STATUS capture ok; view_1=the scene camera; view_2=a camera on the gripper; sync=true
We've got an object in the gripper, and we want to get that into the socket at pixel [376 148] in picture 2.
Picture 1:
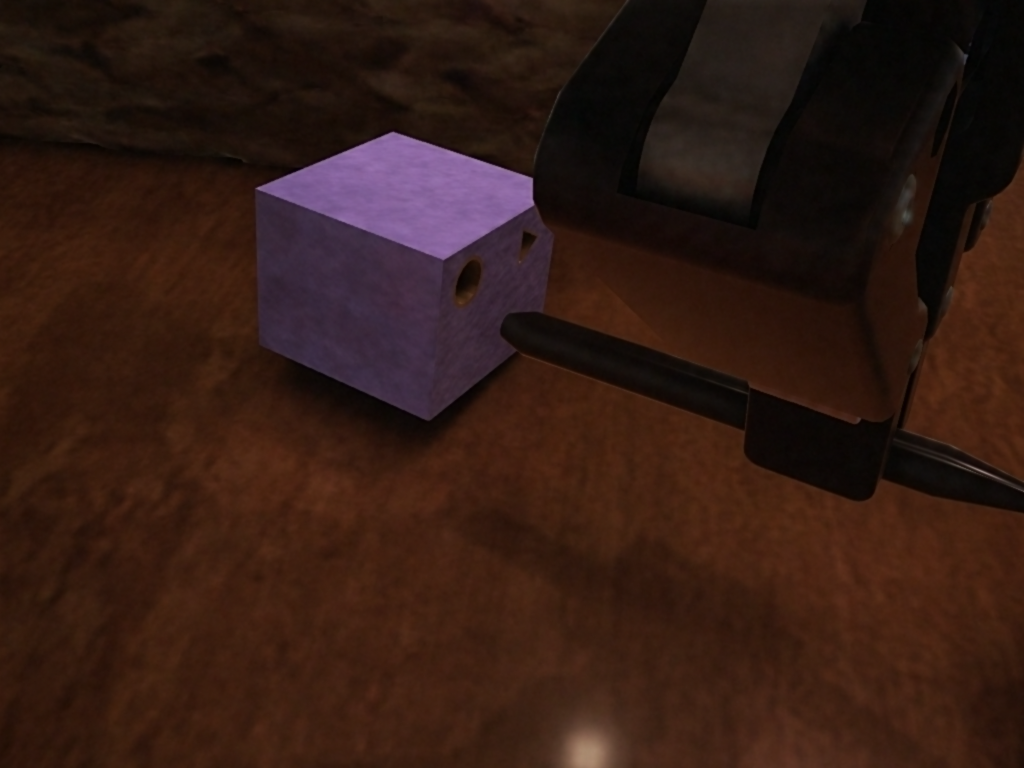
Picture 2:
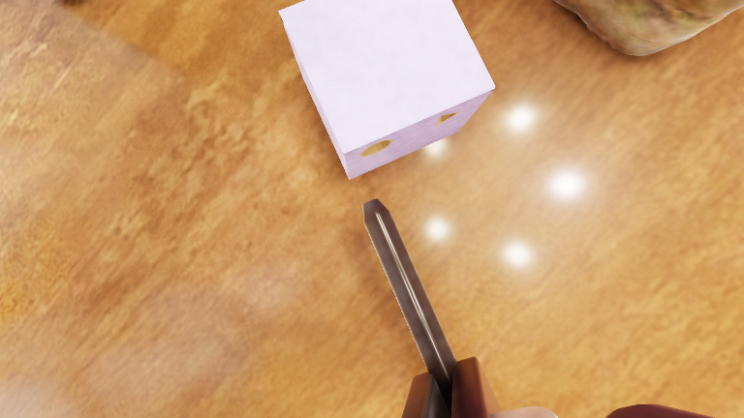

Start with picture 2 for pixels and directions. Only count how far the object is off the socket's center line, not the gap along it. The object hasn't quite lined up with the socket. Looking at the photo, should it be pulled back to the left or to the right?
It should be pulled back to the right.

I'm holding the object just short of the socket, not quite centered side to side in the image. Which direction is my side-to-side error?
Leftward.

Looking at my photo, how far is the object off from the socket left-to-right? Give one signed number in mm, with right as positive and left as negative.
-8.8 mm

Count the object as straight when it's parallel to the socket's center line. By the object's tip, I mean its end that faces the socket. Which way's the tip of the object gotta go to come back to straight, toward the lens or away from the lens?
Toward

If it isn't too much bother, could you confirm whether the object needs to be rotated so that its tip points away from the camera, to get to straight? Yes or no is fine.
No

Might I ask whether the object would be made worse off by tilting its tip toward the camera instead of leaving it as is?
No
